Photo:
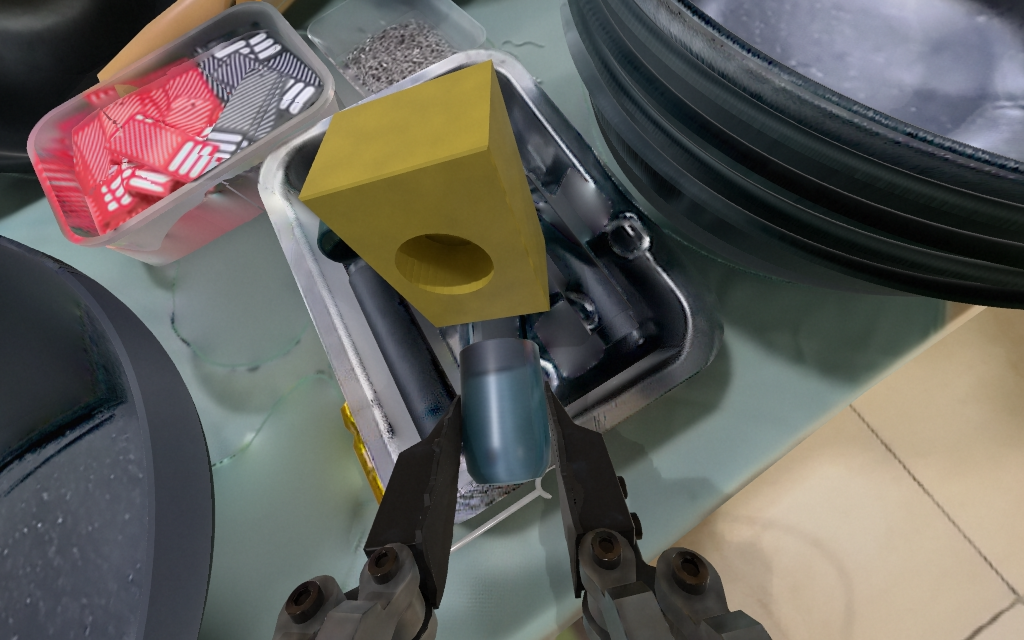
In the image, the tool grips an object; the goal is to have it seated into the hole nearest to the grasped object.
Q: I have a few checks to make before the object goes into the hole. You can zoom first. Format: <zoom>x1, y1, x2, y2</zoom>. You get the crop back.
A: <zoom>300, 190, 660, 550</zoom>
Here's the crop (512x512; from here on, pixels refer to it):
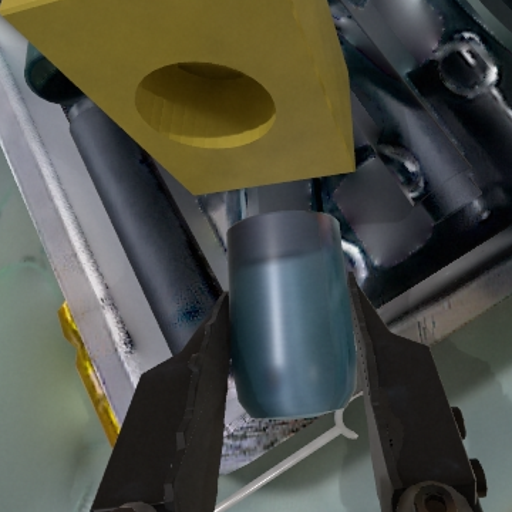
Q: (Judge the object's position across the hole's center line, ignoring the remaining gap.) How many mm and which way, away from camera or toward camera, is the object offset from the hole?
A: 17.1 mm away from the camera.
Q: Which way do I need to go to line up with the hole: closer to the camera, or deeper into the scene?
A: Closer to the camera.
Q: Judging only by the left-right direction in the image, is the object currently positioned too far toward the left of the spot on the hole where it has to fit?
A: No
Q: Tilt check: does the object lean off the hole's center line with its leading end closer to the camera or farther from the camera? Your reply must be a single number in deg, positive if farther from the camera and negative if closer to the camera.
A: -6
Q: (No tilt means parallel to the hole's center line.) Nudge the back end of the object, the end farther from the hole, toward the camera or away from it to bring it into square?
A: Toward the camera
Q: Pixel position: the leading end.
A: (282, 228)
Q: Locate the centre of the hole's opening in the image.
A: (206, 110)
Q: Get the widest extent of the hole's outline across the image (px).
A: 142
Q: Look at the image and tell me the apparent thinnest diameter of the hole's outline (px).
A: 84
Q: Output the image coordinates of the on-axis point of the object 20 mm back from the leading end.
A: (289, 304)
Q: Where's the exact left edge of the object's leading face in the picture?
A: (225, 231)
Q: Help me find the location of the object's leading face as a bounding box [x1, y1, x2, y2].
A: [226, 209, 338, 243]
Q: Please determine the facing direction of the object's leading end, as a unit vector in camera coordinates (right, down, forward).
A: [-0.10, -0.93, 0.36]
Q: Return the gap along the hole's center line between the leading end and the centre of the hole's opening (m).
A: 0.0240
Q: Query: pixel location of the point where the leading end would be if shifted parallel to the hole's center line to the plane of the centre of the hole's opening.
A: (283, 152)
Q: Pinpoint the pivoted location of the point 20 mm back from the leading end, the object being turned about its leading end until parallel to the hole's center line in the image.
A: (282, 302)
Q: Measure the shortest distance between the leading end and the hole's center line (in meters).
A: 0.0273
